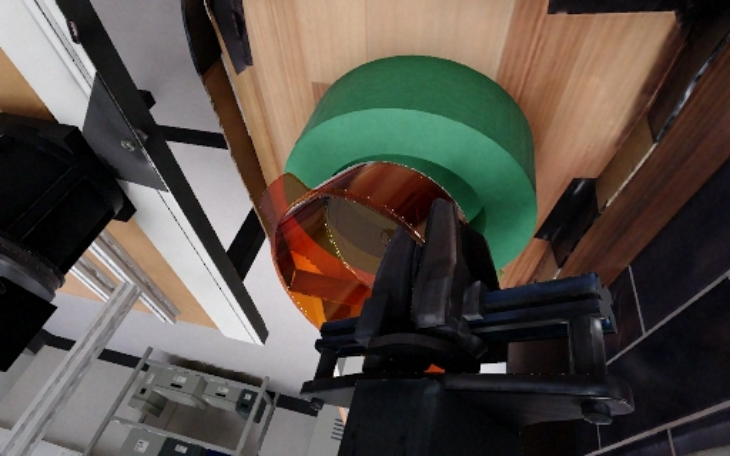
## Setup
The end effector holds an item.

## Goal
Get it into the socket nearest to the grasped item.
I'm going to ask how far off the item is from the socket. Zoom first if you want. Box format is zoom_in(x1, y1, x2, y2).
zoom_in(250, 60, 590, 400)
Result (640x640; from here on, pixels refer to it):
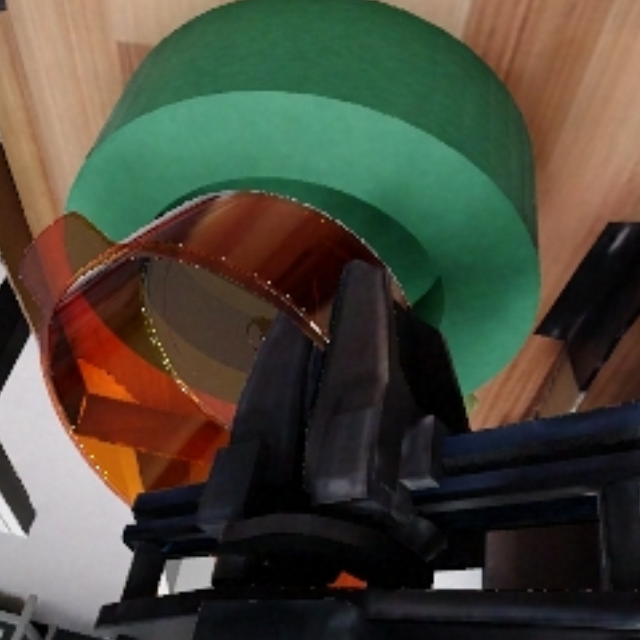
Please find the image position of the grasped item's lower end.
[270, 333]
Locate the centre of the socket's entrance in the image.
[284, 297]
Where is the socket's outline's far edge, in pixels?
[264, 378]
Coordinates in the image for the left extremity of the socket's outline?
[138, 262]
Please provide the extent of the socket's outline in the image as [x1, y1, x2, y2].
[138, 177, 444, 385]
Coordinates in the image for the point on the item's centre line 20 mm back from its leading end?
[234, 376]
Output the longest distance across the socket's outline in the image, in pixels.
310
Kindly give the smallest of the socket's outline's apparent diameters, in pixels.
202
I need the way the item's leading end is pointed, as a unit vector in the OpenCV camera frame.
[0.48, -0.49, 0.73]
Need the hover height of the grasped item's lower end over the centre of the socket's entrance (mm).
15
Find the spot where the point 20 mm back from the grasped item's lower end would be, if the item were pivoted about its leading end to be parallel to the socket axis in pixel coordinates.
[254, 398]
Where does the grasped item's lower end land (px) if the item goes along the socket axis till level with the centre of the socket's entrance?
[281, 290]
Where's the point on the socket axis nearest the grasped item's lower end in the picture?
[274, 339]
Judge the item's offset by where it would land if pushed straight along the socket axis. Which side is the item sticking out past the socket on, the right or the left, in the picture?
left
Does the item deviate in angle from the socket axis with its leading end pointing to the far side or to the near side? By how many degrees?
15° to the far side
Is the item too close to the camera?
Yes.
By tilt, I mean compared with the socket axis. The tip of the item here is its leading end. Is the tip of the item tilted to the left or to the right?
The tip is tilted to the right.
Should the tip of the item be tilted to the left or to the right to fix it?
The tip should be tilted to the left.
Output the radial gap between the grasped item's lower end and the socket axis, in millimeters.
3
